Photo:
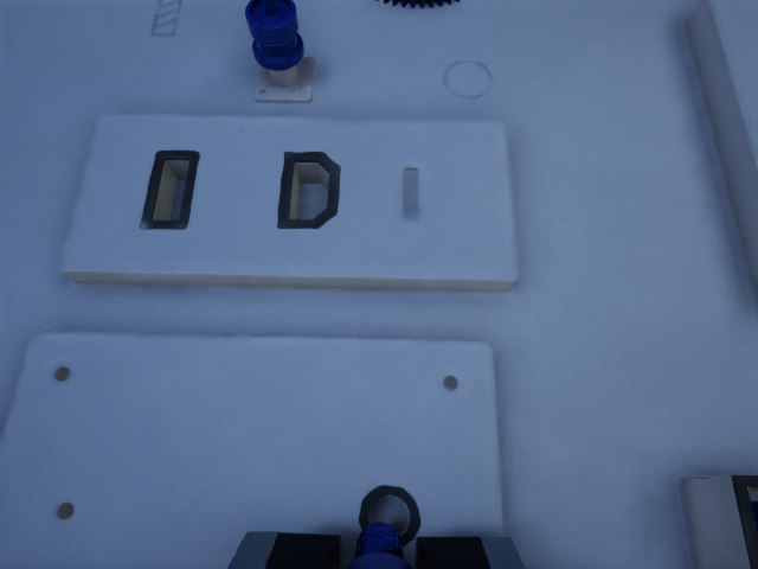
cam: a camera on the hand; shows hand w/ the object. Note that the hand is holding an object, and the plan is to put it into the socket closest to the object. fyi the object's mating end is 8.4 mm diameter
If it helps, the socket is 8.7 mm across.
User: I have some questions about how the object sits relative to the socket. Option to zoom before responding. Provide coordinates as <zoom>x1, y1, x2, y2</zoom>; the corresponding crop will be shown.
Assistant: <zoom>310, 429, 450, 569</zoom>
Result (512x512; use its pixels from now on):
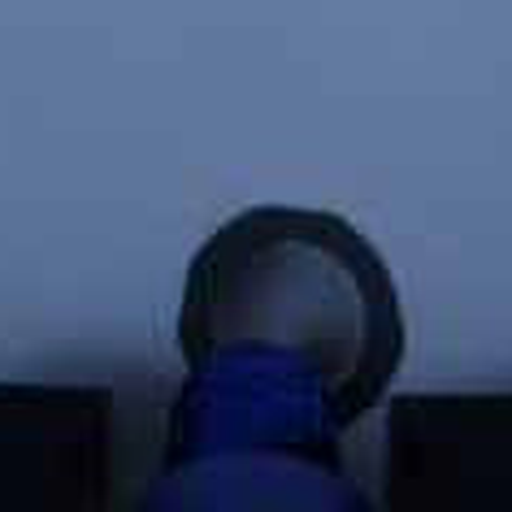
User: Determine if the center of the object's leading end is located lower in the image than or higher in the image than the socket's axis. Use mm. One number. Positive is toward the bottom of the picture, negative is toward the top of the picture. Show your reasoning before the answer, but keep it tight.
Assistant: Leading end at (253, 421), socket at (289, 322)
Gap along the axis ≈ 14.2 mm
Pushed straight in, it lands at (253, 404)
Its miss has a component of 81.5 px toward the bottom of the picture
Scale that way ≈ 19.16 px/mm
Offset = 81.5 / 19.16 = 4.3 mm
Final answer: 4.3
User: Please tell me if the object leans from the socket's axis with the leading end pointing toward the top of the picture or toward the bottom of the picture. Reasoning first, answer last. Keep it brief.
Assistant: Leading end at (253, 421)
10 mm back along its center line: (247, 506)
If it were straight, that would be at (253, 435)
The difference has a component of 71.2 px toward the bottom of the picture
At about 24.67 px/mm, that's 71.2 / 24.67 = 2.9 mm
Its tail end leans asin(2.9 / 10) = 17° that way, so its leading end points toward the top of the picture
Final answer: up
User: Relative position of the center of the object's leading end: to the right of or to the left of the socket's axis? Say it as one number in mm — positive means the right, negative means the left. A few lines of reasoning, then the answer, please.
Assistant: Leading end at (253, 421), socket at (289, 322)
Gap along the axis ≈ 14.2 mm
Pushed straight in, it lands at (253, 404)
Its miss has a component of 37.1 px to the left
Scale that way ≈ 17.47 px/mm
Offset = 37.1 / 17.47 = 2.1 mm
Final answer: -2.1
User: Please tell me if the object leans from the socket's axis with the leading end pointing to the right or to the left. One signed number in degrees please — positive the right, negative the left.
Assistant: 2
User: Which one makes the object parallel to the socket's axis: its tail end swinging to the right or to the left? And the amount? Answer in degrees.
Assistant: right, 2°
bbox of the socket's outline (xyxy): [213, 241, 365, 407]
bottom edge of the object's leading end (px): (254, 508)
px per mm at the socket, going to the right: 17.3
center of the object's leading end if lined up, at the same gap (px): (295, 328)
